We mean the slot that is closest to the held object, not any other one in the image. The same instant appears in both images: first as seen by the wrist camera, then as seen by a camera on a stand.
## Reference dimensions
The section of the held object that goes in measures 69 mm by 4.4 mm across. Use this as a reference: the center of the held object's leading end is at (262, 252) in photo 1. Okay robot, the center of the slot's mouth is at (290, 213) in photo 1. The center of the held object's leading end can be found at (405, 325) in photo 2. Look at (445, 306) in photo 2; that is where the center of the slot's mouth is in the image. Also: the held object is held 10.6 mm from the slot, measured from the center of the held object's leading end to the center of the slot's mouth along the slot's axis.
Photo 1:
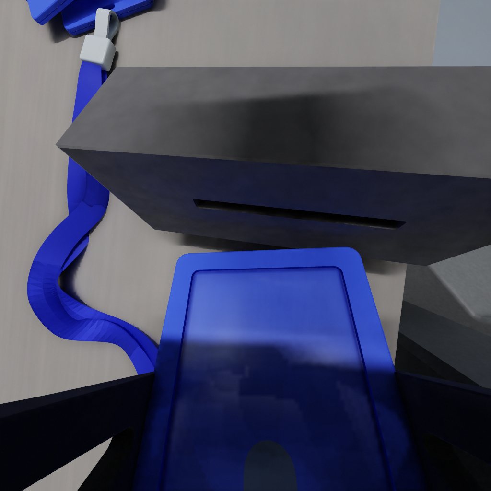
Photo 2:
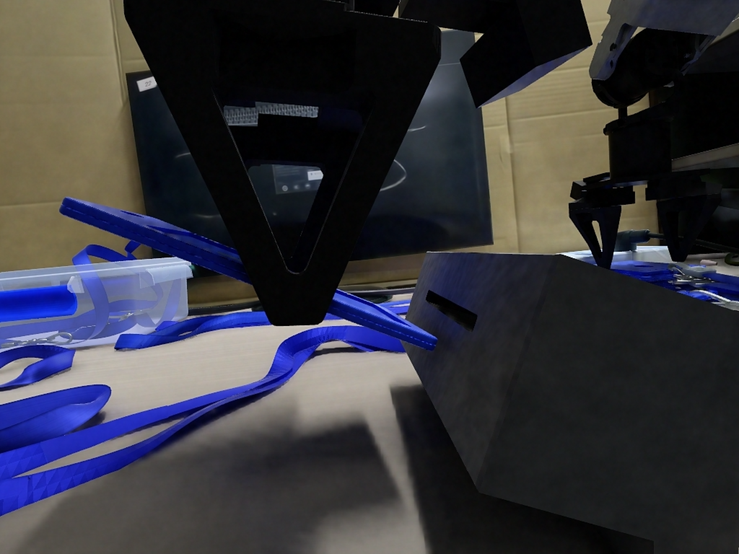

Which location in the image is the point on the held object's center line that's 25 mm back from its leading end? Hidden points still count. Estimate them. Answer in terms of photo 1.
(264, 320)

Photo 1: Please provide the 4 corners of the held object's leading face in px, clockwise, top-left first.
(180, 252), (354, 245), (350, 251), (185, 257)

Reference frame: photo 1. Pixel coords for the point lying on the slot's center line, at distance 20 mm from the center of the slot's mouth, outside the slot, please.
(284, 269)

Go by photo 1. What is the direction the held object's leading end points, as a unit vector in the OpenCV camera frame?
[0.02, -0.88, 0.47]

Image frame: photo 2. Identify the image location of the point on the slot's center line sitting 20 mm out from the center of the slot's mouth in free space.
(395, 290)

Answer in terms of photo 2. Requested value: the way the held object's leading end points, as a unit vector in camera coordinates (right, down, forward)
[0.90, 0.37, 0.23]

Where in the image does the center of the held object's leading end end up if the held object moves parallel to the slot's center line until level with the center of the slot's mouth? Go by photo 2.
(430, 333)

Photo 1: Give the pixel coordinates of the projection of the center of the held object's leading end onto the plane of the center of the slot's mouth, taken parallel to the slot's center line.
(266, 228)

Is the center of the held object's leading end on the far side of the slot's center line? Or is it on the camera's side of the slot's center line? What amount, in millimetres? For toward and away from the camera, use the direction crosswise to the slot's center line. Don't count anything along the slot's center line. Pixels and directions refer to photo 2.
9 mm to the far side

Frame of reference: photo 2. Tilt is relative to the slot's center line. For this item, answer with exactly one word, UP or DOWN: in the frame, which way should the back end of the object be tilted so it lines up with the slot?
DOWN

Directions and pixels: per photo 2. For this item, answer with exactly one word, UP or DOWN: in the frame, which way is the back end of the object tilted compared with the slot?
UP

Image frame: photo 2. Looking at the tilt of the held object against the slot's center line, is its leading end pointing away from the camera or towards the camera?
Away

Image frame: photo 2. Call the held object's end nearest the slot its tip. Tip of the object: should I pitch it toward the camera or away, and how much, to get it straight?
Toward, 10°

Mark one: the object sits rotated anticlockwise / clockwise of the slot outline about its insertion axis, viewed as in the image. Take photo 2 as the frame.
anticlockwise

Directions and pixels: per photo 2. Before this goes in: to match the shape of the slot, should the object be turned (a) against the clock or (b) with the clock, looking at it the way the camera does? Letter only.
b
